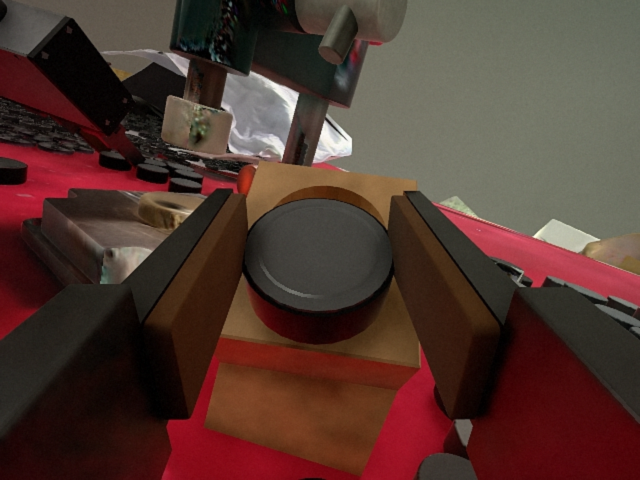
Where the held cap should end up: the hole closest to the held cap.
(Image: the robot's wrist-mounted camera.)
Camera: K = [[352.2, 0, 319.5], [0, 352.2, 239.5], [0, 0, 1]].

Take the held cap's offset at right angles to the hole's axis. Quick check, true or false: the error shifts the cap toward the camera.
True

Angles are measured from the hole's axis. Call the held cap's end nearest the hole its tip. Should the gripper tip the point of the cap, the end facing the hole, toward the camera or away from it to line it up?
Away from it

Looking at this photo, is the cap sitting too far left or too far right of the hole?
It's sitting too far left.

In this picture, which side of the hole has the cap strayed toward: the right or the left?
It has strayed toward the left.
